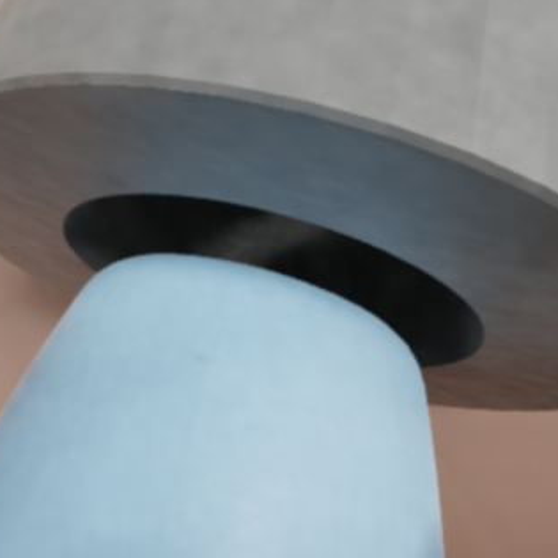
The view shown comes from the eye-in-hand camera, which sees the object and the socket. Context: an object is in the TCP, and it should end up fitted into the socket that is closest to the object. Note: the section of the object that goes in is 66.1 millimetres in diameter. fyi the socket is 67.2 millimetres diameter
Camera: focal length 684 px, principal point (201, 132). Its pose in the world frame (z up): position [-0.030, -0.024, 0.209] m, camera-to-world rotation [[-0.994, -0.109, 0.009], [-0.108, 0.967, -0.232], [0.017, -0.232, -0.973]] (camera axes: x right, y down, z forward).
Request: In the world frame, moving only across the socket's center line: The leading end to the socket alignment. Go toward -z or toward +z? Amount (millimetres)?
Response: +z, 4.2 mm

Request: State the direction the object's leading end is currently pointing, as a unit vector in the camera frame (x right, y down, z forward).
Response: [0.28, -0.83, 0.48]

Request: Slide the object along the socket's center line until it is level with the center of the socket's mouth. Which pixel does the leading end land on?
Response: (256, 302)

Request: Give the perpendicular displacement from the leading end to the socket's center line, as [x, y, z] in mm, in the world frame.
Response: [-0.1, -1.2, 4.2]

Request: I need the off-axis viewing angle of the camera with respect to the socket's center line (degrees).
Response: 73°

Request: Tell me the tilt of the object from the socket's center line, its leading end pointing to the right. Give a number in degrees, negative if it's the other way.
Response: 0

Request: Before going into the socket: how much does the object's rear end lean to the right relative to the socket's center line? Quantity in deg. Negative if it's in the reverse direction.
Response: 0

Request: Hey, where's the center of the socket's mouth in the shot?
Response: (260, 295)

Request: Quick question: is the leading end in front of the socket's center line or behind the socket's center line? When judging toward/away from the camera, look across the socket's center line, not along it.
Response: behind

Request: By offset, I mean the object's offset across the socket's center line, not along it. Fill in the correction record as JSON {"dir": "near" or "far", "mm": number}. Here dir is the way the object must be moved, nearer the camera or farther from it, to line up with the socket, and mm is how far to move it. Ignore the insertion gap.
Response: {"dir": "near", "mm": 4.4}

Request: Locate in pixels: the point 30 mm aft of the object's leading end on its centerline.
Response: (204, 509)

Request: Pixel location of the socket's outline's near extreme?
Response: (281, 214)

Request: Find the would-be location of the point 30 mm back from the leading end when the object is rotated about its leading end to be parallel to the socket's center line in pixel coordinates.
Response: (203, 509)

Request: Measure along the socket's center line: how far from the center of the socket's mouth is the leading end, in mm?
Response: 1.5 mm

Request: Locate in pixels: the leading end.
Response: (254, 311)
